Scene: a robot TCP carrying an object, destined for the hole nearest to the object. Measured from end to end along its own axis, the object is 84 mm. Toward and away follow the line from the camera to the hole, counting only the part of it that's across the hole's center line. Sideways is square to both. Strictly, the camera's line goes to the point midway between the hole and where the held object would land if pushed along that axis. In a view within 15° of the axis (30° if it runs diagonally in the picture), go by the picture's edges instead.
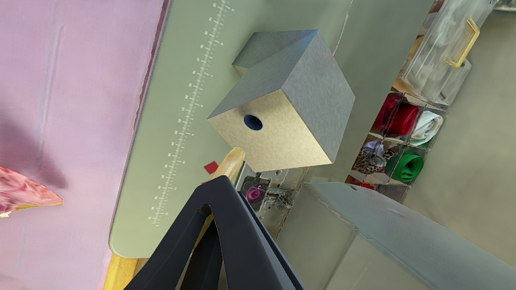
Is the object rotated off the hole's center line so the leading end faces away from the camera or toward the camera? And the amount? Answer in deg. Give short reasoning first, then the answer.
If it were straight, the object would be seen about 58° from end-on
It's seen about 61° from end-on
Its rear end leans 61 - 58 = 3° away from the camera, so its leading end points toward the camera
Answer: toward, 3 deg

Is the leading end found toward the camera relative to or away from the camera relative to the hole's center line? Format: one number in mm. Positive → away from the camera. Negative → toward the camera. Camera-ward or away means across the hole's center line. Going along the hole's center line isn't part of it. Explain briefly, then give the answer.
Leading end at (240, 149), hole at (253, 122)
Gap along the axis ≈ 14.6 mm
Pushed straight in, it lands at (253, 129)
Its miss has a component of 5.3 px away from the camera
Scale that way ≈ 1.21 px/mm
Offset = 5.3 / 1.21 = 4.4 mm
Answer: +4.4

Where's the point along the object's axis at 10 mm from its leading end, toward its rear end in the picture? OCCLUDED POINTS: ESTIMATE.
(230, 166)

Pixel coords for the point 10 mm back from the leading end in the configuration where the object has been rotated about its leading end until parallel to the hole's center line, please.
(230, 165)
